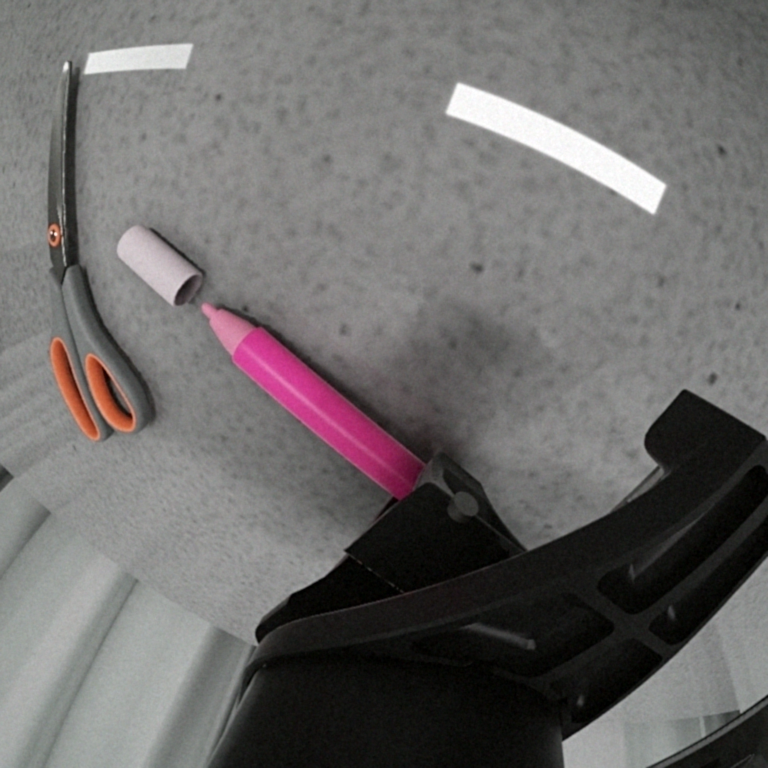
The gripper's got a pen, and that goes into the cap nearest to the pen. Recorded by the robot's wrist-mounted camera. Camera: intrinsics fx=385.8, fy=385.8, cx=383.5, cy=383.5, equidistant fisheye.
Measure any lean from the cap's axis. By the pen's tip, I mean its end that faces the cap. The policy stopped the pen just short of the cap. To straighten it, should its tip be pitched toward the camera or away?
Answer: Its tip should be pitched toward the camera.
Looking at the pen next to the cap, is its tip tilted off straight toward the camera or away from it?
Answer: Its tip is tilted off away from the camera.
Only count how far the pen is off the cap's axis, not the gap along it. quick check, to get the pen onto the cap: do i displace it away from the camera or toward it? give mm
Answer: away from the camera, 1.6 mm
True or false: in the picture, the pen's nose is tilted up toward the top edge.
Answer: True
